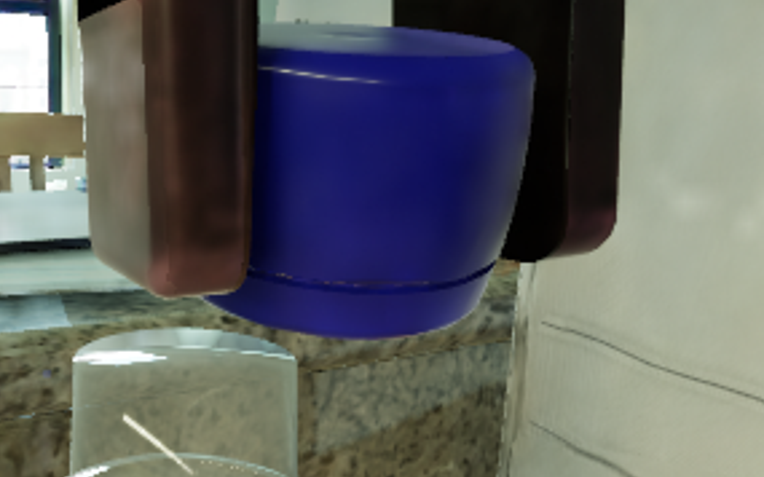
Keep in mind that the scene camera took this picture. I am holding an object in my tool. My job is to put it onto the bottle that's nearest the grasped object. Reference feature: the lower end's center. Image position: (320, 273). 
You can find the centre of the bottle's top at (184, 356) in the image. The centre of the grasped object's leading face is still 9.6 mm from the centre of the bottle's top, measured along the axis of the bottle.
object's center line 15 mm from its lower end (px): (340, 116)
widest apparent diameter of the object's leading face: 313 px
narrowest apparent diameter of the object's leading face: 115 px
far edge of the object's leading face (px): (312, 224)
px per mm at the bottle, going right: 9.7
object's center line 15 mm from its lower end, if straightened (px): (327, 112)

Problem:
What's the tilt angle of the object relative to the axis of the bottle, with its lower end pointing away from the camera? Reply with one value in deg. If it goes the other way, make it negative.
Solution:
11

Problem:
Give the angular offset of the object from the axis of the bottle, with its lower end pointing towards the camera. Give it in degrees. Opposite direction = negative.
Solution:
-11

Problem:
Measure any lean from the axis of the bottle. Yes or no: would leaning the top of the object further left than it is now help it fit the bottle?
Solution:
yes

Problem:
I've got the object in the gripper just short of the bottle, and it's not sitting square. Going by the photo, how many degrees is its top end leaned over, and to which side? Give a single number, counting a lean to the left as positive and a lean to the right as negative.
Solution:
-3°

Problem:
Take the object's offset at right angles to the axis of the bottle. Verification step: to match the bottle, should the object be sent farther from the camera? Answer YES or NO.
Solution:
YES

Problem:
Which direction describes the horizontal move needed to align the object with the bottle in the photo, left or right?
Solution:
Left

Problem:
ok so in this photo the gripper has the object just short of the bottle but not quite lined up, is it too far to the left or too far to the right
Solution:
too far to the right
